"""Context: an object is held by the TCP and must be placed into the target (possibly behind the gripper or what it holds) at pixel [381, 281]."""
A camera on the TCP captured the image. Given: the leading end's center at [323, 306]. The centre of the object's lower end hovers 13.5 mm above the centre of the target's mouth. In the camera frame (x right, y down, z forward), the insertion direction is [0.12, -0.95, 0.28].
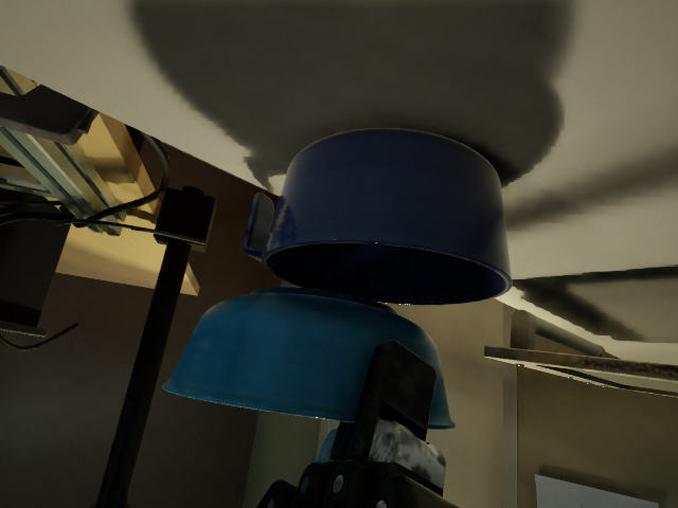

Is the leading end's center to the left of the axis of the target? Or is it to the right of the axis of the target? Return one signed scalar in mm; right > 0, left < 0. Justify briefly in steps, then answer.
Leading end at [323, 306], target at [381, 281]
Gap along the axis ≈ 13.5 mm
Pushed straight in, it lands at [327, 277]
Its miss has a component of 53.9 px left
Scale that way ≈ 2.19 px/mm
Offset = 53.9 / 2.19 = 24.6 mm
Answer: -24.6
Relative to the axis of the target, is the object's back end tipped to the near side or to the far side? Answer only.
near side
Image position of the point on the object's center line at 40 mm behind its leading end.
[310, 399]
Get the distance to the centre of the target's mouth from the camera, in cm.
18.1 cm
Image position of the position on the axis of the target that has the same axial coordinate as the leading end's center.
[378, 311]
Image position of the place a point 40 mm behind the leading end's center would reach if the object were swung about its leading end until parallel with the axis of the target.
[311, 399]
